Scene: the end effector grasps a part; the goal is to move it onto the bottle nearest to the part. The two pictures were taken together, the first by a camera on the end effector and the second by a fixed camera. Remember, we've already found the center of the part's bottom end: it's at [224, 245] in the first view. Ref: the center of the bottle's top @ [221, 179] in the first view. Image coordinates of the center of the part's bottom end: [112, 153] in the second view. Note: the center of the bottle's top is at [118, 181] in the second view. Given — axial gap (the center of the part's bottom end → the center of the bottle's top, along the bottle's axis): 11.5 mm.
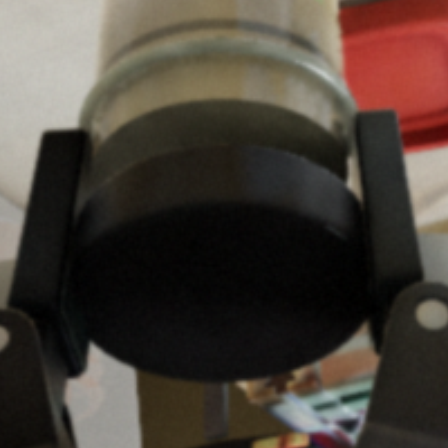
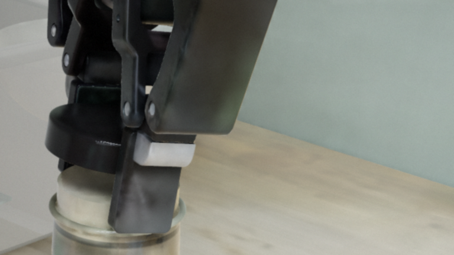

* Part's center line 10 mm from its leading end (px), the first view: [223, 295]
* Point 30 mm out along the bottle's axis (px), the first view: [222, 341]
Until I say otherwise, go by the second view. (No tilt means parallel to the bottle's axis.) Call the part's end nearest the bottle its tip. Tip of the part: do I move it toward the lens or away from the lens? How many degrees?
Away from the lens, 3°
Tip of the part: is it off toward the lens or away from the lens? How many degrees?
Toward the lens, 3°
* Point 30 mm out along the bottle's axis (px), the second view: [122, 104]
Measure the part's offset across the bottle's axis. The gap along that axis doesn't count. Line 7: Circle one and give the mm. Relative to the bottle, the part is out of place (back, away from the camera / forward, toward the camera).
Forward, toward the camera, 1.3 mm
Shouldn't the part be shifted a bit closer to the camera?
No
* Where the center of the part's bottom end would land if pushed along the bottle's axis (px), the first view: [223, 188]
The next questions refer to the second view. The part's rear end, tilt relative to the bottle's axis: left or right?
Right
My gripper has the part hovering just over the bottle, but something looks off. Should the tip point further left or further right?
Further right.
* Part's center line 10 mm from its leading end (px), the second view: [117, 127]
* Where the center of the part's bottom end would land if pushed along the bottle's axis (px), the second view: [111, 182]
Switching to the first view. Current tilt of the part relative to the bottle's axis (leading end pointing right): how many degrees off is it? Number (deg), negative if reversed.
1
